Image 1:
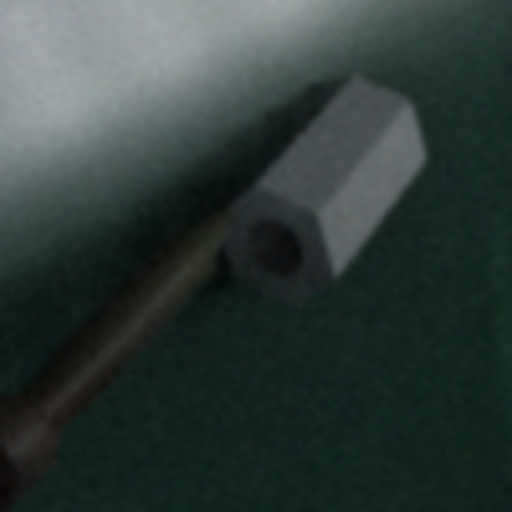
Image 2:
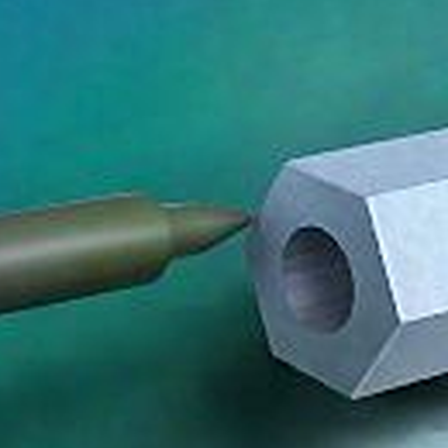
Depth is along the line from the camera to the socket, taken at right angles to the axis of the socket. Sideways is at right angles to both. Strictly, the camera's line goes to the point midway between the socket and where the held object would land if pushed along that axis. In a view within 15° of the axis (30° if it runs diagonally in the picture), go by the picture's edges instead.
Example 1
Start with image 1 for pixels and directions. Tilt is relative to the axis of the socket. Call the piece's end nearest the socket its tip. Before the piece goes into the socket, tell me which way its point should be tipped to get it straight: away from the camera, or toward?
Toward
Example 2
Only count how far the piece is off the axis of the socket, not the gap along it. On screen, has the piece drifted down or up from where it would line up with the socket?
Up
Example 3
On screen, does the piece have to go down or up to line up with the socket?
Down
